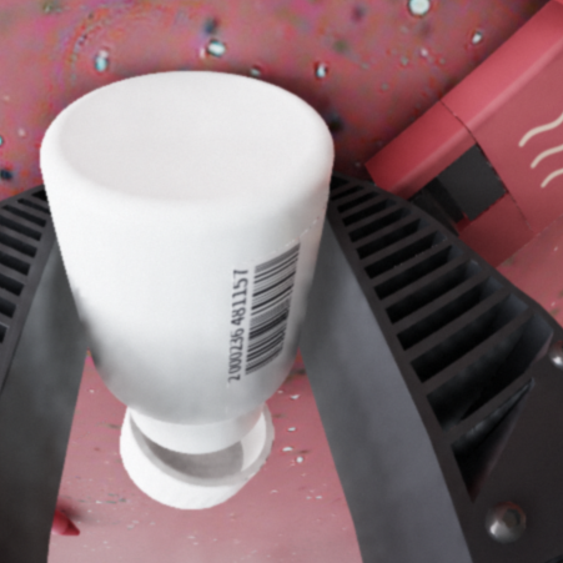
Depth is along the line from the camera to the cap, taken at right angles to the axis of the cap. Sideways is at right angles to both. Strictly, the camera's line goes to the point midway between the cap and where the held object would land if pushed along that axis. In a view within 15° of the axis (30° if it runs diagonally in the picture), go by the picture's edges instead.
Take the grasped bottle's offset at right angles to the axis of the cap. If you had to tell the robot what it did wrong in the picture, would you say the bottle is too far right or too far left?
I'd say it's too far left.

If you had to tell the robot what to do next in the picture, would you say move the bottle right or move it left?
I'd say move it right.

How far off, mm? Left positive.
3.7 mm

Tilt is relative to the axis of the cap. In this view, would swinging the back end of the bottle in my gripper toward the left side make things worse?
Yes

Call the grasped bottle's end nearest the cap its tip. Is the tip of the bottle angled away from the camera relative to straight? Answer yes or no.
yes

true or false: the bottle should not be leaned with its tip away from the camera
true
